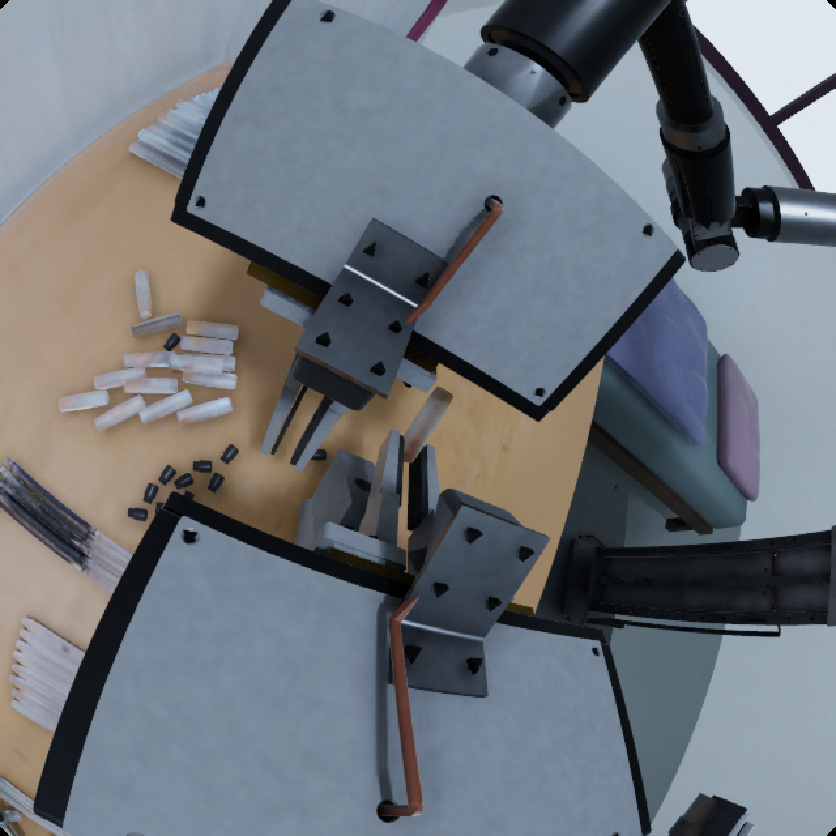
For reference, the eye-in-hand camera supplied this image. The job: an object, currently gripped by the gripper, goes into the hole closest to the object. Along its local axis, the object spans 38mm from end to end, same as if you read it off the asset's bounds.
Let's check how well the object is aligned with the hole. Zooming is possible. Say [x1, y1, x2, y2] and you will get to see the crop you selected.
[320, 370, 490, 540]
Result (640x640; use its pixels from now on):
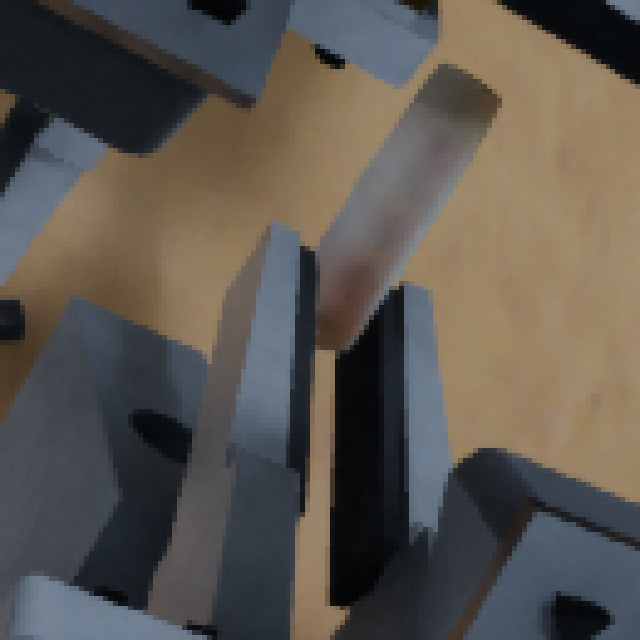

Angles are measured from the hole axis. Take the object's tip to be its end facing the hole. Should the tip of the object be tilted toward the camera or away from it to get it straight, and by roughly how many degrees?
Toward the camera, 7°

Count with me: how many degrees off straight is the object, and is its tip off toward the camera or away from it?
7 degrees, away from the camera.
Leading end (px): [313, 331]
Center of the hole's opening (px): [171, 438]
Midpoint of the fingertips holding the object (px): [327, 297]
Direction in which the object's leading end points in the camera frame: [-0.51, 0.81, 0.29]

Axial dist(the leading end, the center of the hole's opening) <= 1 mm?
No
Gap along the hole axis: 22.5 mm
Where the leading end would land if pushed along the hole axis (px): [227, 471]
